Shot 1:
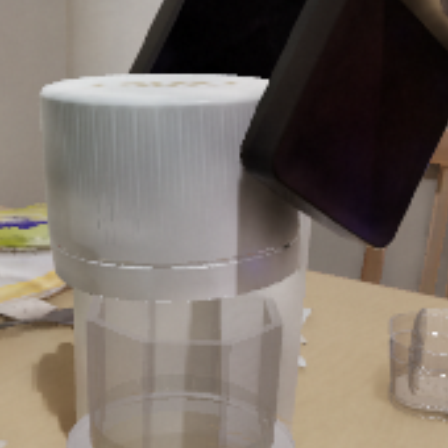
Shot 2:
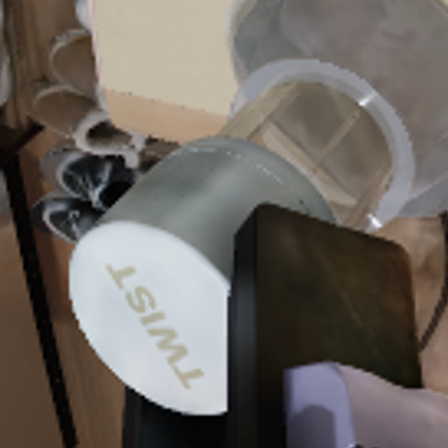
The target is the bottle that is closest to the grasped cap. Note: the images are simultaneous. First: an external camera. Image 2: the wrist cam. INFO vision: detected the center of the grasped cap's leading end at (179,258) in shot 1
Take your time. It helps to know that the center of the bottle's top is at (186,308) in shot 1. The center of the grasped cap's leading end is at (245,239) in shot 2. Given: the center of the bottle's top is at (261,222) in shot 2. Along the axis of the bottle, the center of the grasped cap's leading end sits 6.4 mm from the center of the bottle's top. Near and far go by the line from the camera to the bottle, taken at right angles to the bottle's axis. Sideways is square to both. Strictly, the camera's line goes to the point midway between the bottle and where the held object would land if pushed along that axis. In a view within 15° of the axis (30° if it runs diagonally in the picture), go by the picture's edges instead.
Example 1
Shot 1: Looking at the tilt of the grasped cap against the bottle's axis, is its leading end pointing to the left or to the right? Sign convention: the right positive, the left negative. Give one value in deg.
5
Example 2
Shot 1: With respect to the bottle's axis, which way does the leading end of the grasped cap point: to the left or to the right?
right
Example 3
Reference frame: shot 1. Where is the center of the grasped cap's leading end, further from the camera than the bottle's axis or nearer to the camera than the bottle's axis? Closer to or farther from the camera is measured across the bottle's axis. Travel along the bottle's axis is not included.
further
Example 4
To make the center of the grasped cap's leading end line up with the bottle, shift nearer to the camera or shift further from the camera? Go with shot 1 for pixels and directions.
nearer
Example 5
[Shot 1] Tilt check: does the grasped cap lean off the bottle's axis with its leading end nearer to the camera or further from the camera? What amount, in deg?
1° further
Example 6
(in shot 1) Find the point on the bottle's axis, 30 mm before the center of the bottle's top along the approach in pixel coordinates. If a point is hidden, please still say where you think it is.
(193,69)
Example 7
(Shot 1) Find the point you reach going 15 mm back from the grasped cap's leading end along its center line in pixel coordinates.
(172,141)
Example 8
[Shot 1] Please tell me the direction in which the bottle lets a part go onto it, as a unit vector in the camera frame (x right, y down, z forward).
[-0.09, 0.91, 0.40]
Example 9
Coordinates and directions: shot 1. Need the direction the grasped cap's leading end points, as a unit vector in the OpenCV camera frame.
[-0.01, 0.90, 0.43]
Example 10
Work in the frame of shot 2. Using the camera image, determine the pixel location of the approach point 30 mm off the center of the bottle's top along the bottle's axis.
(157,355)
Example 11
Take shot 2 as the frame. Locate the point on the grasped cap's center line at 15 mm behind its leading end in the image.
(186,298)
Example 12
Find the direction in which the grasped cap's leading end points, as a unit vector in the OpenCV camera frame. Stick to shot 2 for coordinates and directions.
[0.51, -0.50, 0.70]
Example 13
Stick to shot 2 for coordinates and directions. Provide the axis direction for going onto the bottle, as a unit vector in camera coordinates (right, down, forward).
[0.45, -0.57, 0.69]
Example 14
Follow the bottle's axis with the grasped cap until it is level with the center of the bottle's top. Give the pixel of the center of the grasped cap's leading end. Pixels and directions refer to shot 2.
(265,214)
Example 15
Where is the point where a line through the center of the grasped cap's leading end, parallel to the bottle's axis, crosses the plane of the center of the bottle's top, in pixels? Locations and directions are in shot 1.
(178,305)
